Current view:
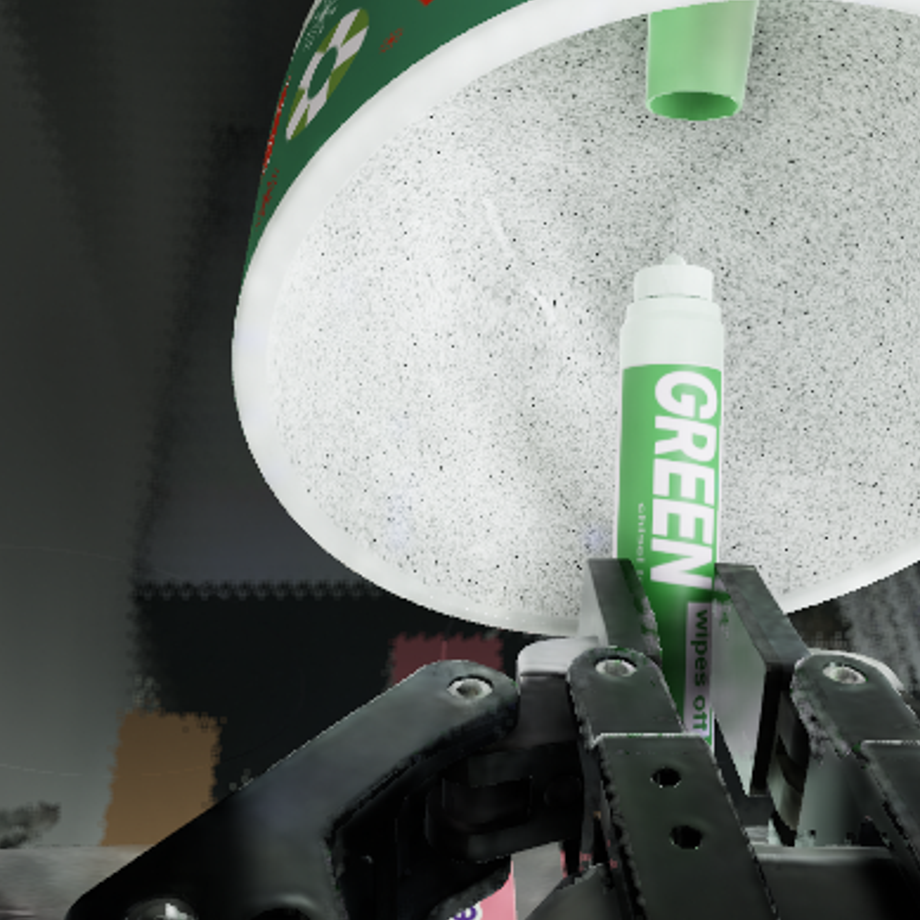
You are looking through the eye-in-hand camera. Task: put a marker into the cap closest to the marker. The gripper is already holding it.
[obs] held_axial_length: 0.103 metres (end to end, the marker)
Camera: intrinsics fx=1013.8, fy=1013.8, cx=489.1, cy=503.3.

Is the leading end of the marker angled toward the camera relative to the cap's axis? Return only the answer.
No
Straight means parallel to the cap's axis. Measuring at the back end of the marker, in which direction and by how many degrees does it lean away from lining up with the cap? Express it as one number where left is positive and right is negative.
-4°
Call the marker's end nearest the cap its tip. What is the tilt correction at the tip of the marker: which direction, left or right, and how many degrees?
Right, 4°
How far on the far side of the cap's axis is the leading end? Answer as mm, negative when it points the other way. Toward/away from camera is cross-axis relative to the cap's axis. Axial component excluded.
8.5
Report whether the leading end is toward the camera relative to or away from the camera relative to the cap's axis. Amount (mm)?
Away, 8.5 mm
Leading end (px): [674, 254]
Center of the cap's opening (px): [693, 106]
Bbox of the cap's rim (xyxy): [649, 91, 738, 119]
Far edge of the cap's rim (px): [691, 119]
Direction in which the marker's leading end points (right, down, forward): [0.04, -1.00, 0.05]
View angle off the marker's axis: 73 deg
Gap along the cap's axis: 22.7 mm
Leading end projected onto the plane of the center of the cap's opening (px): [686, 121]
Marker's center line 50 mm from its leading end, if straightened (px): [647, 537]
